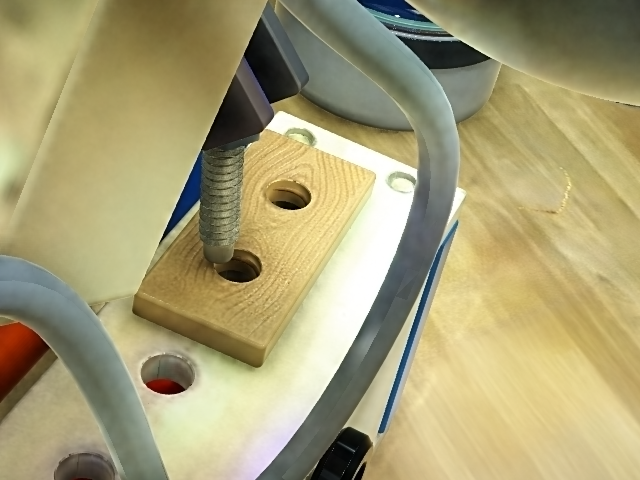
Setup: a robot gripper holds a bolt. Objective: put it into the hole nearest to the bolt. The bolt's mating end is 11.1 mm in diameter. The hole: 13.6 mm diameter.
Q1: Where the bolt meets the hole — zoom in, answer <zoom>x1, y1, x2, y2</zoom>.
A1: <zoom>110, 110, 330, 330</zoom>
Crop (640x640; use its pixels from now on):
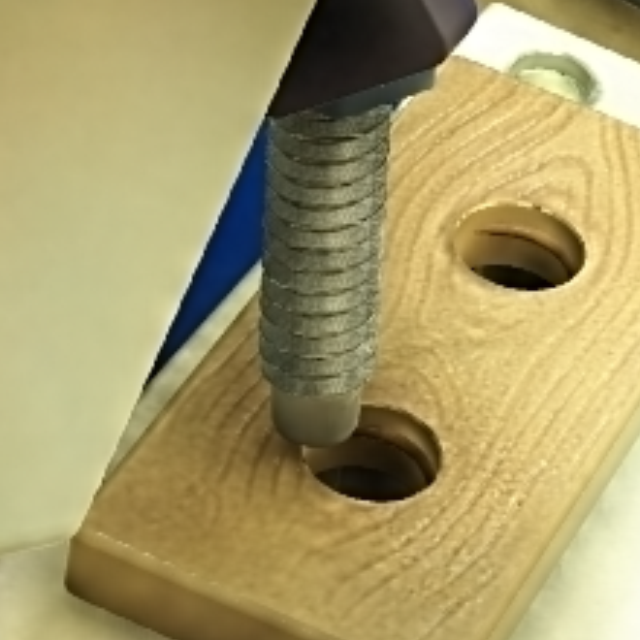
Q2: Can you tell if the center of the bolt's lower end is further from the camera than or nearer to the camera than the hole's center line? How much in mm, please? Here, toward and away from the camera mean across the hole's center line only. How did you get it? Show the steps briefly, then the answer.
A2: Bottom at (314, 424), hole at (371, 450)
Gap along the axis ≈ 2.9 mm
Pushed straight in, it lands at (310, 445)
Its miss has a component of 5.8 px nearer to the camera
Scale that way ≈ 7.08 px/mm
Offset = 5.8 / 7.08 = 0.8 mm
Answer: 0.8 mm nearer
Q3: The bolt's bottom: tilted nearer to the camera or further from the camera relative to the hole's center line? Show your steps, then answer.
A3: If it were straight, the bolt would be seen about 47° from end-on
It's seen about 52° from end-on
Its rear end leans 52 - 47 = 5° further from the camera, so its bottom points nearer to the camera
Answer: nearer
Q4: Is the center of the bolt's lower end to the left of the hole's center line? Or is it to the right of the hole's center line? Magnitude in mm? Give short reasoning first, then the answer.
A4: Bottom at (314, 424), hole at (371, 450)
Gap along the axis ≈ 2.9 mm
Pushed straight in, it lands at (310, 445)
Its miss has a component of 61.0 px to the left
Scale that way ≈ 10.31 px/mm
Offset = 61.0 / 10.31 = 5.9 mm
Answer: 5.9 mm left
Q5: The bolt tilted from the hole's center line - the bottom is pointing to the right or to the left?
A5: right
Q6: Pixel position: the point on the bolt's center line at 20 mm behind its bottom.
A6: (322, 255)
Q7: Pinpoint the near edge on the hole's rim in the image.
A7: (363, 499)
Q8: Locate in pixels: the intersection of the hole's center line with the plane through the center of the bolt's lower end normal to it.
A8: (375, 429)
